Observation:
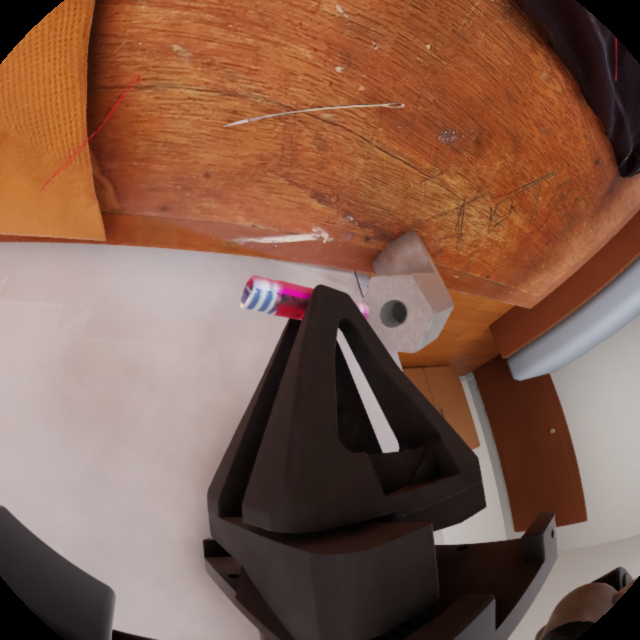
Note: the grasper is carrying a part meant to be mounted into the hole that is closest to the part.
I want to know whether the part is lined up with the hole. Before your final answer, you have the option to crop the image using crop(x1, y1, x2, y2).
crop(230, 180, 470, 420)
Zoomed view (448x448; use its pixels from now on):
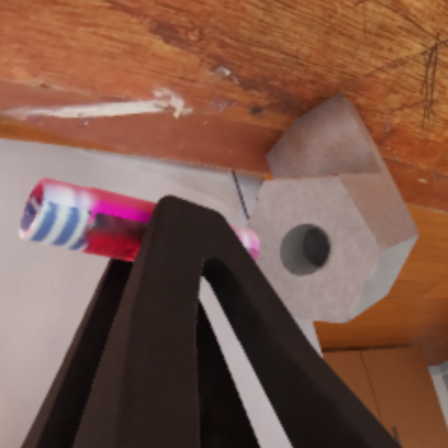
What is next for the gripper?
Swing the part's tail end 20° toward the bottom of the picture and 10° toward the viewer, pivoting on its leading end. Shift the part 3.3 mm toward the bottom of the picture. Then guide it straight in.
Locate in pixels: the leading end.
[241, 253]
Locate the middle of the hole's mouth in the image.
[304, 249]
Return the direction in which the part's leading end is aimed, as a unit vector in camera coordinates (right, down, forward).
[0.82, 0.16, 0.55]
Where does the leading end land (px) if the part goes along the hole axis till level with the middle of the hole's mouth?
[301, 237]
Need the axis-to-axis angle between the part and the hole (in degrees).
23°
